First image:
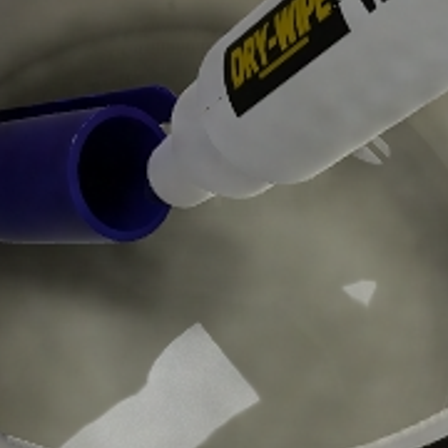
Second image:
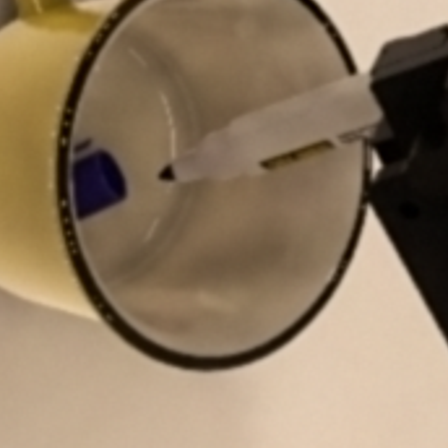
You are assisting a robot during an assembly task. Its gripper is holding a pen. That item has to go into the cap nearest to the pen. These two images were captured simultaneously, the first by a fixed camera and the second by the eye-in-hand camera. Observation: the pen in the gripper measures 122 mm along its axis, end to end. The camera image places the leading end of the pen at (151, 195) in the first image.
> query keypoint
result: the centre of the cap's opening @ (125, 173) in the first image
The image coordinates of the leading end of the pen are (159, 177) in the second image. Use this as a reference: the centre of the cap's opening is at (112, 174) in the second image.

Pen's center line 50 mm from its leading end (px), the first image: (392, 14)
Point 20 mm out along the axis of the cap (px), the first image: (241, 164)
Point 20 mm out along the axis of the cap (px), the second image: (177, 143)
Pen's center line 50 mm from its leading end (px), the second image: (317, 121)
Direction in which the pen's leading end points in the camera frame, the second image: [-0.84, 0.32, 0.43]
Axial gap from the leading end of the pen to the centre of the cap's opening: 11 mm
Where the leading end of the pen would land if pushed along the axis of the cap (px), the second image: (121, 194)
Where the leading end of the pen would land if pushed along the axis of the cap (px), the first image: (88, 199)
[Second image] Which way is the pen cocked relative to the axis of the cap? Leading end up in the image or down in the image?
Up
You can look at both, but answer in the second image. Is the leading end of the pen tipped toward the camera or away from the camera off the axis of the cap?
Away
